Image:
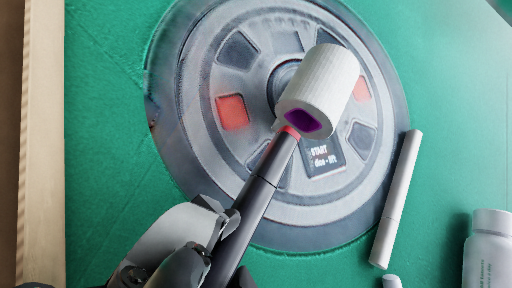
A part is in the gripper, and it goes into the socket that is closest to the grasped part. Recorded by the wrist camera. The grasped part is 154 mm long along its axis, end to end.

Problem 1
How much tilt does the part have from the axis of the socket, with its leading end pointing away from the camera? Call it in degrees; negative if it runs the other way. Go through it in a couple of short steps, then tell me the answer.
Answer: If it were straight, the part would be seen about 62° from end-on
It's seen about 60° from end-on
Its back end leans 62 - 60 = 2° closer to the camera, so its leading end points farther from the camera
=> 2
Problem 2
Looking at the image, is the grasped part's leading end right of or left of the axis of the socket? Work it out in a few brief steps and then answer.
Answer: Leading end at (290, 131), socket at (302, 121)
Gap along the axis ≈ 9.9 mm
Pushed straight in, it lands at (296, 119)
Its miss has a component of 5.9 px left
Scale that way ≈ 1.61 px/mm
Offset = 5.9 / 1.61 = 3.7 mm
=> Left
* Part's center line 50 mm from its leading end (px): (251, 204)
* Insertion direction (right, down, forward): [0.47, -0.80, 0.36]
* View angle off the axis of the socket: 59°
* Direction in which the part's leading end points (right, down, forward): [0.47, -0.79, 0.40]
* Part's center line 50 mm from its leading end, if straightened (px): (250, 204)
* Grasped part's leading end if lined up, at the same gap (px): (295, 133)
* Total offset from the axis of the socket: 4.0 mm
